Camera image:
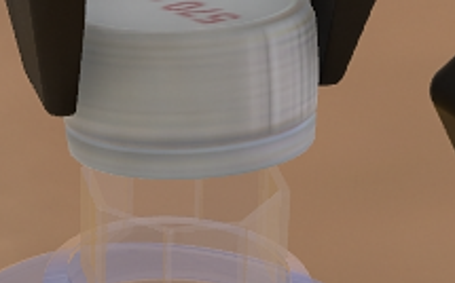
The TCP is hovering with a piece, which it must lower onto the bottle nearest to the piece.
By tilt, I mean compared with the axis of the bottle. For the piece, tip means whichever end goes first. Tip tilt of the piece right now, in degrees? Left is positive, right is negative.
-5°
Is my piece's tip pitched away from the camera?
No.
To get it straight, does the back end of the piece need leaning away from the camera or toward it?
Toward the camera
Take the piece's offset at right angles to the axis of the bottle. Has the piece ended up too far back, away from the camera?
No
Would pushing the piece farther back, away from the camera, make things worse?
No
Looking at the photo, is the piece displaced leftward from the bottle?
No
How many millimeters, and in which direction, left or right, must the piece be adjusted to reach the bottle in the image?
1 mm, left
